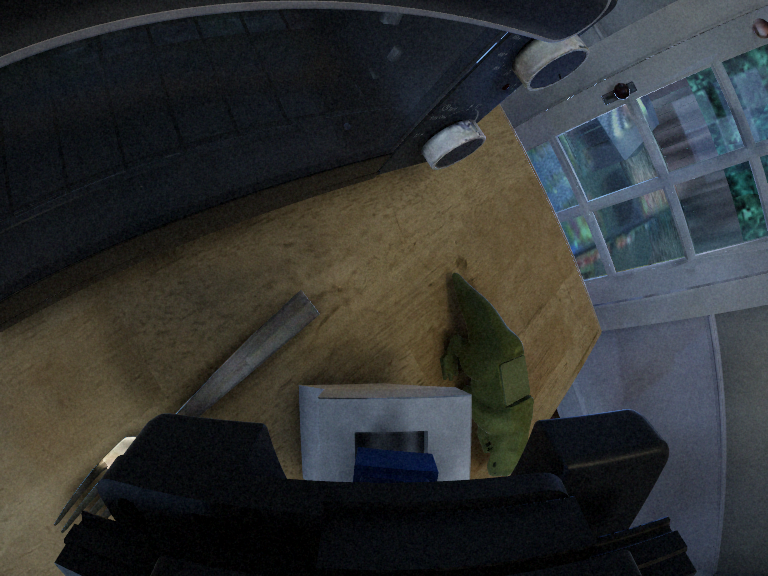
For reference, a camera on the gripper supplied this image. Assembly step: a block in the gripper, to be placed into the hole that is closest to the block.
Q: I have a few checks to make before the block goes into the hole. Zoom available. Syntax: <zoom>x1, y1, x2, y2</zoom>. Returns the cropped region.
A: <zoom>310, 390, 480, 560</zoom>
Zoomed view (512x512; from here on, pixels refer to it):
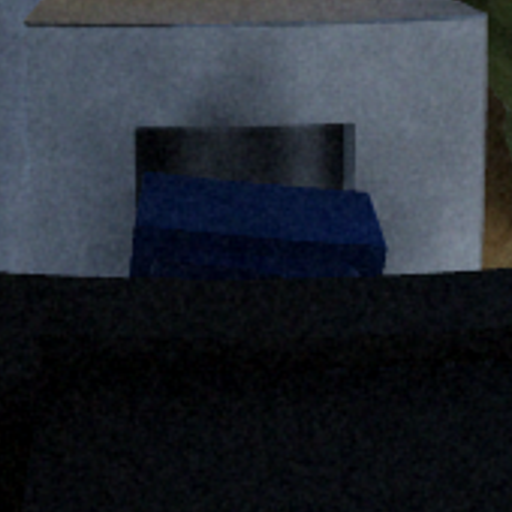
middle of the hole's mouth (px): (245, 230)
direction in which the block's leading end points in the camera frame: [0.00, 0.05, 1.00]
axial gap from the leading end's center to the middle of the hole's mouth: 7.5 mm
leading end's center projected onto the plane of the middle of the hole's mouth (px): (240, 264)
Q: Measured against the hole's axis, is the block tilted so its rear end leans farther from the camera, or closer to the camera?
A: farther
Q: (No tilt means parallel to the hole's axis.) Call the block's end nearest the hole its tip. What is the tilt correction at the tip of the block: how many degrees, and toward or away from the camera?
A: 5° away from the camera
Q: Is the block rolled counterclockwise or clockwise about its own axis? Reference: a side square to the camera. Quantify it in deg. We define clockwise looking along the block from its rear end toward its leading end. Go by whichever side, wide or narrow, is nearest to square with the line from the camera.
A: clockwise, 9°
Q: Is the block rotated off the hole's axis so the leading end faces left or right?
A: right
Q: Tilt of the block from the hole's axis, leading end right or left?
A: right
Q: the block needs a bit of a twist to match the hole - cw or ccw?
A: ccw
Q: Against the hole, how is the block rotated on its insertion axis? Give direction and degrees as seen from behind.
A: Clockwise 7°
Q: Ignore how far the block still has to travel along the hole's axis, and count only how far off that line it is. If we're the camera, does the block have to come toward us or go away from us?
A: toward us
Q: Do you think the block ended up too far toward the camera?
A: No
